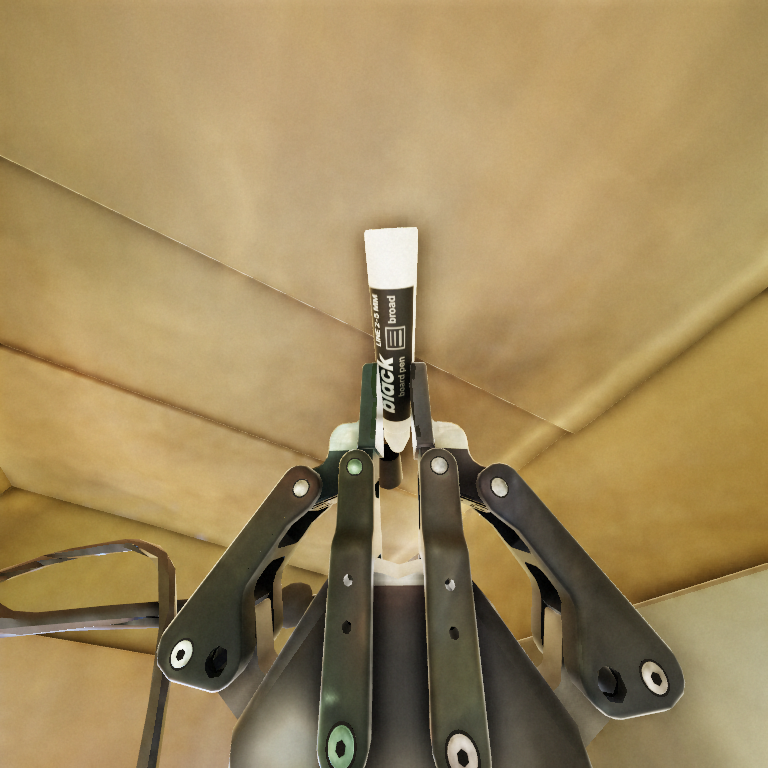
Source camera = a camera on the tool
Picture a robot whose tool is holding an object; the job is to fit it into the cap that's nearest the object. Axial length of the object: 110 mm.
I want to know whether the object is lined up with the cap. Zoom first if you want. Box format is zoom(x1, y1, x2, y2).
zoom(350, 380, 470, 500)
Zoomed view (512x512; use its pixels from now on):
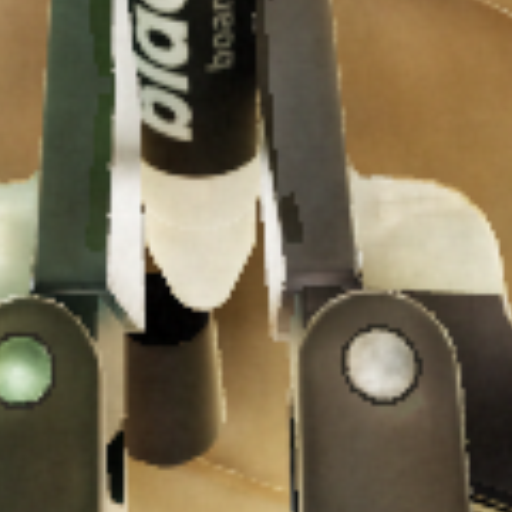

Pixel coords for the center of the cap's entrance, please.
(161, 309)

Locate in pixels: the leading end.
(202, 286)

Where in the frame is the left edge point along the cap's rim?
(111, 310)

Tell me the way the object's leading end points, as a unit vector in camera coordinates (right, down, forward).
[0.05, 0.83, 0.56]

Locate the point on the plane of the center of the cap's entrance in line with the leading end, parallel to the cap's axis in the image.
(202, 327)

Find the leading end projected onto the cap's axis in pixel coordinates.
(159, 268)

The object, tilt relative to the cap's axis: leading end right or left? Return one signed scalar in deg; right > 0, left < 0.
+1.0

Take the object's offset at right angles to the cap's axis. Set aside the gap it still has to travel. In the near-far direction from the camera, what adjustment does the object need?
Move it farther from the camera.

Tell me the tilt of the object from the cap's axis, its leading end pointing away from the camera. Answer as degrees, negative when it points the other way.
+3.6

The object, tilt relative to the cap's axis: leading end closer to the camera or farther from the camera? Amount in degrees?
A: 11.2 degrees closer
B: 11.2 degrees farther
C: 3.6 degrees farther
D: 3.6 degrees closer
C

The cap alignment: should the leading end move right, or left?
Left

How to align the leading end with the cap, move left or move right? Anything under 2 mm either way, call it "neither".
Left
